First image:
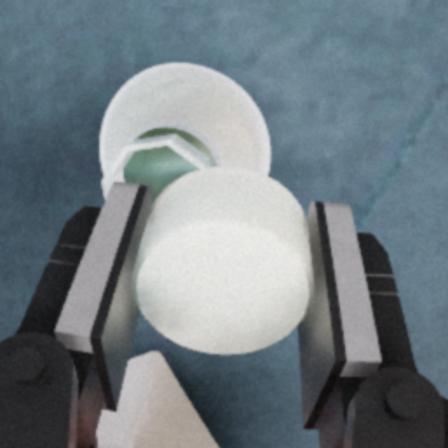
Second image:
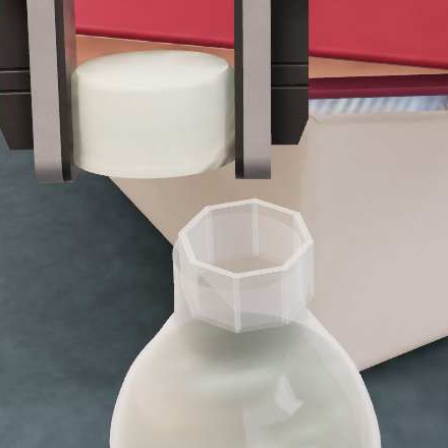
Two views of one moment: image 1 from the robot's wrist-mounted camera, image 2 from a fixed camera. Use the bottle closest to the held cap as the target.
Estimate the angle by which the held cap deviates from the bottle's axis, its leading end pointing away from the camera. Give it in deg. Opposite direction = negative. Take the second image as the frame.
-18

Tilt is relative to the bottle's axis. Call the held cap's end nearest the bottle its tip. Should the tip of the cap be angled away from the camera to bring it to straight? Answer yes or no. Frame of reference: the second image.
yes

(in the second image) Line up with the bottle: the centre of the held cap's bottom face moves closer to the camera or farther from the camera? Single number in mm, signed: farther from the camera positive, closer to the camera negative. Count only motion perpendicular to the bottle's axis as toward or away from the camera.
-3.9

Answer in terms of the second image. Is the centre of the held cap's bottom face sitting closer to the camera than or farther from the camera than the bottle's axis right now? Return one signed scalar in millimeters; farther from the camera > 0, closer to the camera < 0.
3.9

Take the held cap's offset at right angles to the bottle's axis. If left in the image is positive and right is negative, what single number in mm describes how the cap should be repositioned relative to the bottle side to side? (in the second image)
-16.4 mm

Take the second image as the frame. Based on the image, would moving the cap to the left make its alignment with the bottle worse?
Yes
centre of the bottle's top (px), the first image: [156, 195]
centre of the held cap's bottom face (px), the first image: [226, 239]
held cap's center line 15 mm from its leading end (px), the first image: [222, 290]
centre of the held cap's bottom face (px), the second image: [155, 154]
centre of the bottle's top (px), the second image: [245, 237]
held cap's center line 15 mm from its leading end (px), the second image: [152, 77]
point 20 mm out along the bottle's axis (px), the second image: [243, 150]
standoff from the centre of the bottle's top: 17.5 mm
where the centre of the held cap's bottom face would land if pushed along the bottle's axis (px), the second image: [160, 229]
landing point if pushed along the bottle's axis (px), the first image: [227, 215]

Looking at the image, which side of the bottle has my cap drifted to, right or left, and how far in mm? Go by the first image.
Right, 16.2 mm
